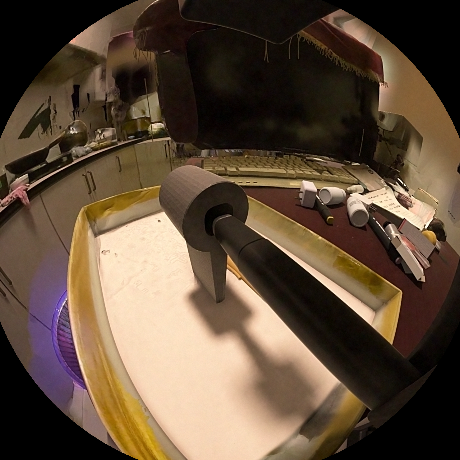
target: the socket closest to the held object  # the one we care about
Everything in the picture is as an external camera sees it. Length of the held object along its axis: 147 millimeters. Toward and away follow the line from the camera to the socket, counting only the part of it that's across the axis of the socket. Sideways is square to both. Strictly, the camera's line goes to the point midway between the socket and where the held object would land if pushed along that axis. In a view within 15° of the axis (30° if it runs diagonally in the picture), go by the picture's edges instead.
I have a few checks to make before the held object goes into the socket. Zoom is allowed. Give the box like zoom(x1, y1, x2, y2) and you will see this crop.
zoom(160, 170, 320, 330)
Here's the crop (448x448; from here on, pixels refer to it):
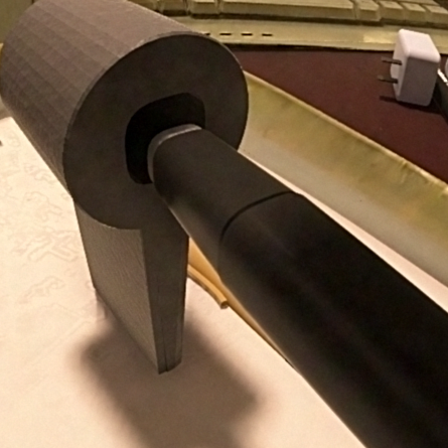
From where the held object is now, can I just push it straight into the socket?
Not yet. Swing the held object's rear end 3 deg up in the image and 5 deg farther from the camera, pivoting on its leading end. Move the held object 1.0 mm up in the image and 1.3 mm closer to the camera. Then guide it straight in.
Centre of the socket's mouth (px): (167, 139)
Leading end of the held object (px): (174, 153)
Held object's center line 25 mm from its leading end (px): (261, 237)
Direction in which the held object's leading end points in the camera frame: [-0.51, -0.49, 0.71]
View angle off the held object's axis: 41 deg
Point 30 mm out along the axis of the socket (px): (288, 236)
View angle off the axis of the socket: 44 deg
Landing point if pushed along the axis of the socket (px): (167, 147)
